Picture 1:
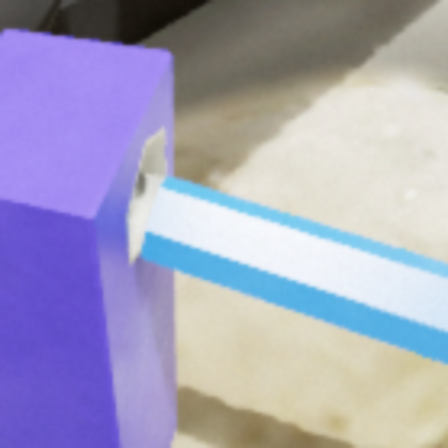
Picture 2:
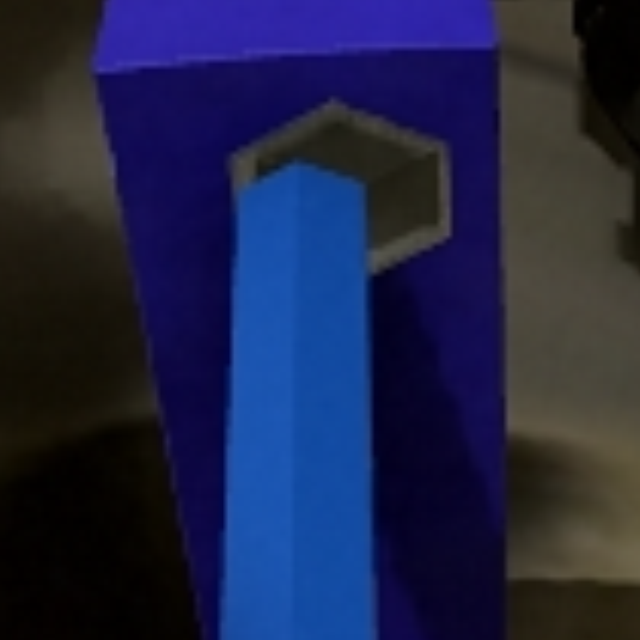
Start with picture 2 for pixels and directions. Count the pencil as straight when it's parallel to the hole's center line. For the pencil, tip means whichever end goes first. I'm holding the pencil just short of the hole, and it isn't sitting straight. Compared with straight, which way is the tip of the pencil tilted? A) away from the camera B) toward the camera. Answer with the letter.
B
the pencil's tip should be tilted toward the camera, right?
no
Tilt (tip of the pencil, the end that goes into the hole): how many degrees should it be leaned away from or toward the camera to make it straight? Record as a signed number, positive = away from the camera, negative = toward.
8.6°
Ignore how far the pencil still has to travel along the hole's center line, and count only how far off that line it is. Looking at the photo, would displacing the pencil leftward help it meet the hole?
No
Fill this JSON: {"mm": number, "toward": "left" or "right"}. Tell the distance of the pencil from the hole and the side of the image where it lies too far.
{"mm": 2.5, "toward": "left"}
